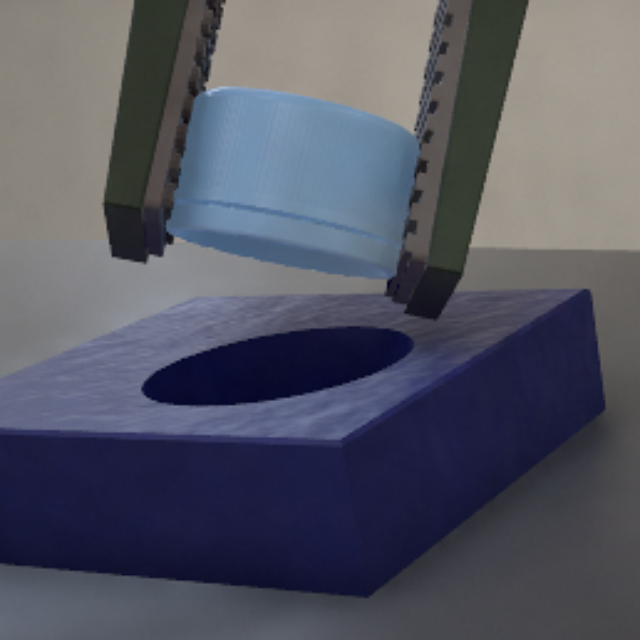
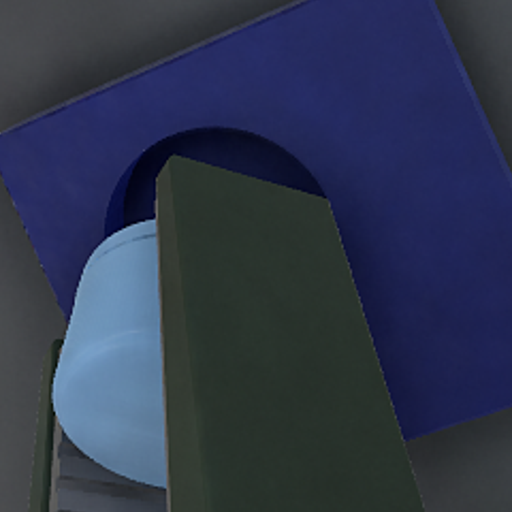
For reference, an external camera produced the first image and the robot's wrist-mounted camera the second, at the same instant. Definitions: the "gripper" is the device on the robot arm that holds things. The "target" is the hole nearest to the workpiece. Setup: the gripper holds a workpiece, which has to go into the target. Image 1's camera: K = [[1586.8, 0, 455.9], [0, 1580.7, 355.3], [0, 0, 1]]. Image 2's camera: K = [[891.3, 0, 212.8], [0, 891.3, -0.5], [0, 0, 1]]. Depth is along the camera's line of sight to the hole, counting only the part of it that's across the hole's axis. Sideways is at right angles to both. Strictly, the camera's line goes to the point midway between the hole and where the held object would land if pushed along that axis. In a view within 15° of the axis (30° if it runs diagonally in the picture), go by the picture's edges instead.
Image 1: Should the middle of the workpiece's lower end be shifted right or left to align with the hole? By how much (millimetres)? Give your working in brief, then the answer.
Leading end at (282, 254), hole at (278, 363)
Gap along the axis ≈ 14.6 mm
Pushed straight in, it lands at (300, 359)
Its miss has a component of 22.5 px right
Scale that way ≈ 7.42 px/mm
Offset = 22.5 / 7.42 = 3.0 mm
=> Left, 3.0 mm
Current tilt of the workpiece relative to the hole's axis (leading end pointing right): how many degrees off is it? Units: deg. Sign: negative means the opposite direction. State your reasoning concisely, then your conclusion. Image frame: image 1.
Leading end at (282, 254)
10 mm back along its center line: (296, 181)
If it were straight, that would be at (269, 181)
The difference has a component of 27.0 px right
At about 7.57 px/mm, that's 27.0 / 7.57 = 3.6 mm
Its rear end leans asin(3.6 / 10) = 21° that way, so its leading end points left
=> -21
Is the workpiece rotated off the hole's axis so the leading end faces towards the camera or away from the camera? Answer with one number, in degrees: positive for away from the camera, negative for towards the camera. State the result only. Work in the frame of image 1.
-16
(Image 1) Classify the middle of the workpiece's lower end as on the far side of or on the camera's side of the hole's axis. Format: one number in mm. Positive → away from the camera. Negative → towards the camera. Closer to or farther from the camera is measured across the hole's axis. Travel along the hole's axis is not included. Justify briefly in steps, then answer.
Image 1: leading end at (282, 254), hole at (278, 363)
Image 2: leading end at (192, 298), hole at (218, 244)
Let g be the gap along the axis, d the offset away from image 1's camera, and s the offset to the right in image 1
s ≈ 3.0 mm
In image 1 it looks 14.3 mm out along the axis: 0.97 g + 0.24 d = 14.3
In image 2 it looks 0.0 mm across the axis (right is positive): 1.0 d - 0.07 s = 0.0
Solving: g = 14.7 mm, d = 0.2 mm
=> 0.2
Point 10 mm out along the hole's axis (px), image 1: (265, 292)
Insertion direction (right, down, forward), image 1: [0.14, 0.96, 0.25]
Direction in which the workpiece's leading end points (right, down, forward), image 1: [-0.19, 0.98, -0.05]
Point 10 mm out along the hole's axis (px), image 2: (207, 267)
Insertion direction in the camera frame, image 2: [0.17, -0.08, 0.98]
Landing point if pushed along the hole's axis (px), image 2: (210, 260)
